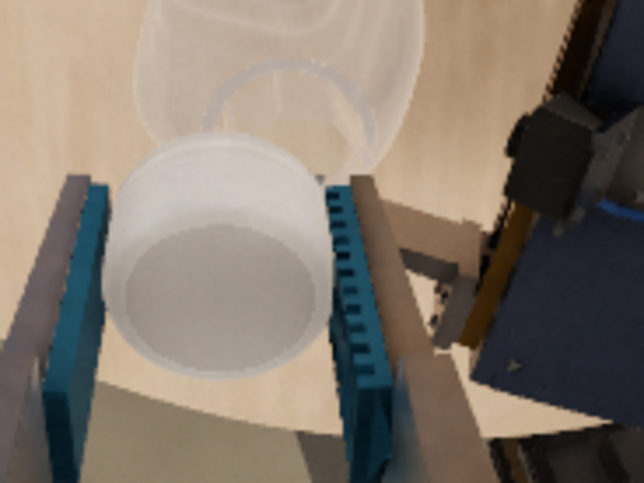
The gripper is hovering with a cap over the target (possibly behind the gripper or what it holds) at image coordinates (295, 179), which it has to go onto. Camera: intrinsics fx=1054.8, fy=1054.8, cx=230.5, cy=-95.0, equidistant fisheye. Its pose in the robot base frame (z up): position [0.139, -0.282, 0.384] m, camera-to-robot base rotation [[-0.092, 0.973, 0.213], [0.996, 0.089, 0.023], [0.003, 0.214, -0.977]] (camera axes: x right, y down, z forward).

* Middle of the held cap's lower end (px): (219, 215)
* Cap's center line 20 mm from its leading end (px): (220, 294)
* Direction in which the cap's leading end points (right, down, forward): [-0.01, -0.29, 0.96]
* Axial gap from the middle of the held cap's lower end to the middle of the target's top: 21.3 mm
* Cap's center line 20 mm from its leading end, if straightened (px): (219, 285)
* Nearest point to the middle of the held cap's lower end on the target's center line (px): (303, 240)
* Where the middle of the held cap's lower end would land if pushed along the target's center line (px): (220, 156)
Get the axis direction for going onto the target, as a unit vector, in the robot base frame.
[0.00, 0.00, -1.00]
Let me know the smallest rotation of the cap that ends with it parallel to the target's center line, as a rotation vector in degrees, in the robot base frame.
[1, -4, 0]
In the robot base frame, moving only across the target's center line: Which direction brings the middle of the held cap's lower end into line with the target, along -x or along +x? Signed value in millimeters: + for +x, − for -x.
3.4
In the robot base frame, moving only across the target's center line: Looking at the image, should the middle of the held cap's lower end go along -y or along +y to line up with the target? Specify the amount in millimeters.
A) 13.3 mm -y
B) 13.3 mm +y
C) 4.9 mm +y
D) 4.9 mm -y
B
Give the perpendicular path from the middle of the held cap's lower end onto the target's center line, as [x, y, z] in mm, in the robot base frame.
[3.4, 13.3, 0.0]
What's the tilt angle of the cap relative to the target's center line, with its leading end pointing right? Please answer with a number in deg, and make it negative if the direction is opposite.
-0.1
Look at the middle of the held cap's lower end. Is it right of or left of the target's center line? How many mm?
Left, 12.6 mm
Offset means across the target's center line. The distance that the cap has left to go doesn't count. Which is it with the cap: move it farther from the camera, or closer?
Move it farther from the camera, 5.4 mm.
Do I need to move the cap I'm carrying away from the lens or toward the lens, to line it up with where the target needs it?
I need to move it away from the lens.
